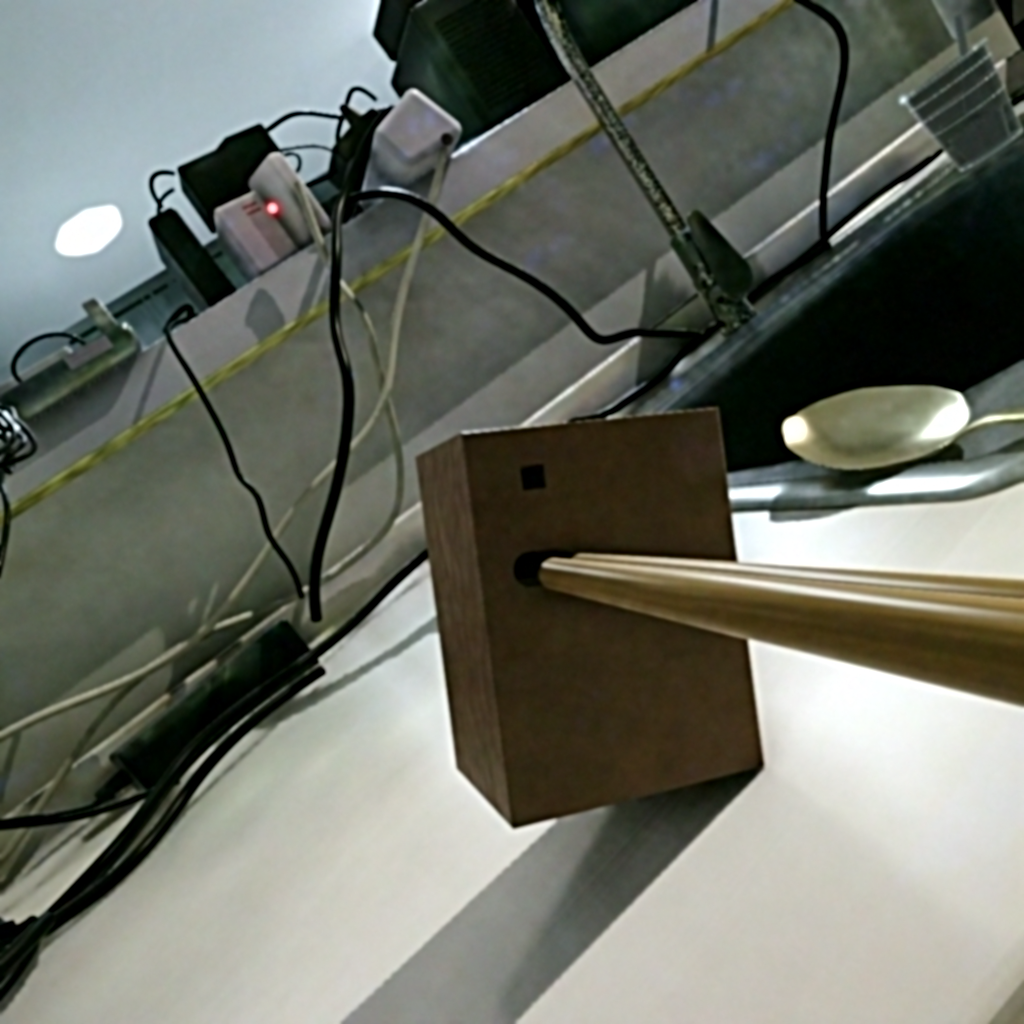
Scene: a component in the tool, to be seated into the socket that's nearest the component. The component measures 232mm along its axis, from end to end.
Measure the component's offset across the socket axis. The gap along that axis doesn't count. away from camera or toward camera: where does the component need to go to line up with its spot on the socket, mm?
toward camera, 1 mm
